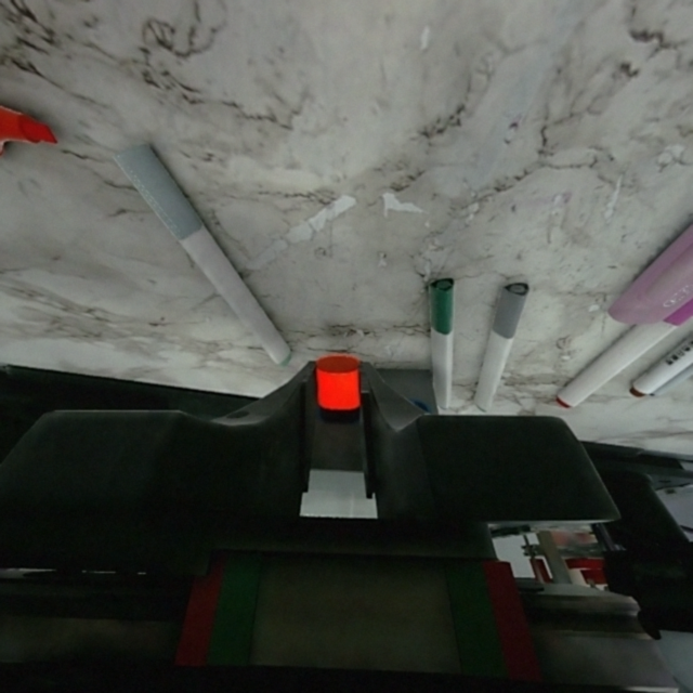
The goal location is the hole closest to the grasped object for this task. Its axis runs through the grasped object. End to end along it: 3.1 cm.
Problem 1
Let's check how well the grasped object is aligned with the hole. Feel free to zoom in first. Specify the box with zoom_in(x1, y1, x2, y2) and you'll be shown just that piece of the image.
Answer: zoom_in(300, 350, 410, 460)
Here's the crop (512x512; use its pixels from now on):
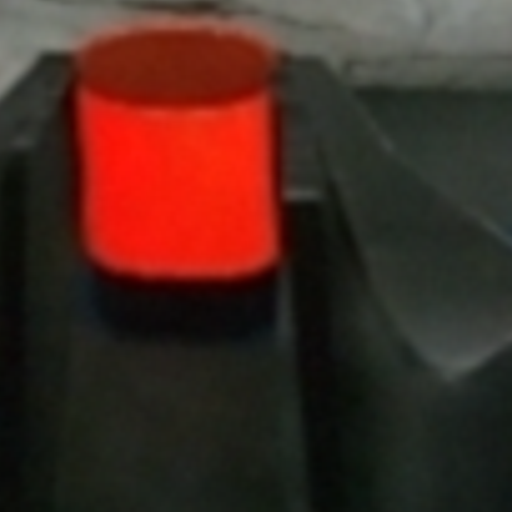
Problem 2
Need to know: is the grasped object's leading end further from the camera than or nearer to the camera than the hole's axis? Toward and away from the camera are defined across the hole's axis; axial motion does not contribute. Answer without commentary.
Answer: further
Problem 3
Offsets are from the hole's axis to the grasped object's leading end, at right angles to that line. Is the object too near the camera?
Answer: No
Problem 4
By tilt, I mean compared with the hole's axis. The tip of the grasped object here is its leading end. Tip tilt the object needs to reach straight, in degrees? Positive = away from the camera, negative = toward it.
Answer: +6.9°
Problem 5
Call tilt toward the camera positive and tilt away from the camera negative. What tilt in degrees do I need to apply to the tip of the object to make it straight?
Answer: -6.9°
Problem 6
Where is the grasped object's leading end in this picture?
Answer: [186, 225]
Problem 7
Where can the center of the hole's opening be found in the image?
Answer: [189, 280]
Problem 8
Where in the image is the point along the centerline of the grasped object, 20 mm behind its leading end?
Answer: [179, 125]
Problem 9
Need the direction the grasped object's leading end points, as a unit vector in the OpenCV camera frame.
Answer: [0.03, 0.76, 0.65]
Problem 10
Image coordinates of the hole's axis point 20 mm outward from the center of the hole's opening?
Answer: [182, 203]
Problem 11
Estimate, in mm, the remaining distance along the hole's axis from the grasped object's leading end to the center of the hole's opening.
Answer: 9 mm
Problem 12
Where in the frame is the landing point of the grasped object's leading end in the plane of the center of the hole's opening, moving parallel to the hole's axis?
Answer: [189, 258]
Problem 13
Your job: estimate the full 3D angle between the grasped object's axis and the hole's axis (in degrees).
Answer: 6.9
